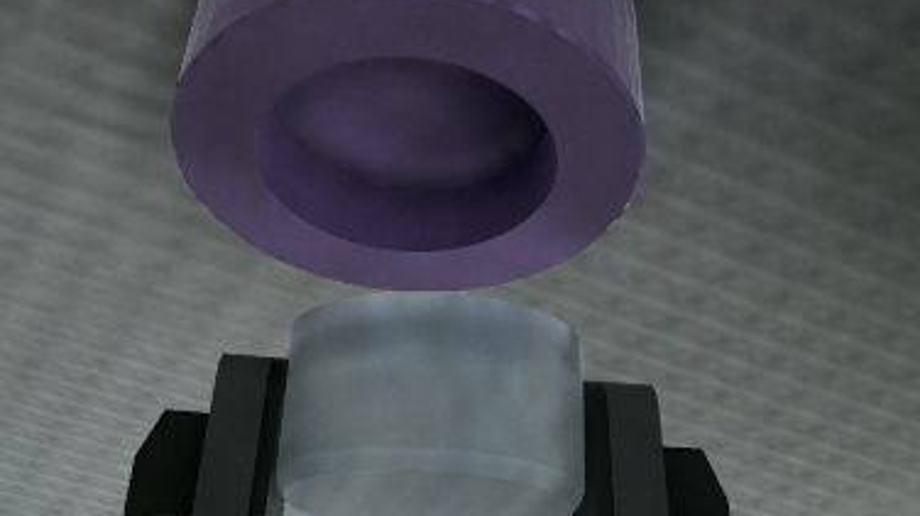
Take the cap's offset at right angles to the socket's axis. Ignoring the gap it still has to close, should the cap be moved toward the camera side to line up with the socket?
Yes

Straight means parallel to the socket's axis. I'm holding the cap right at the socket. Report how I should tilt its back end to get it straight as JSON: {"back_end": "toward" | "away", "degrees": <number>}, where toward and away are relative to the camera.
{"back_end": "toward", "degrees": 11}

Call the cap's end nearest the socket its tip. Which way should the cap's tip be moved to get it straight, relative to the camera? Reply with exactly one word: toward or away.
away

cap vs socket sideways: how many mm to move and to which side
5 mm, left

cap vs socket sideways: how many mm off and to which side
5 mm, right
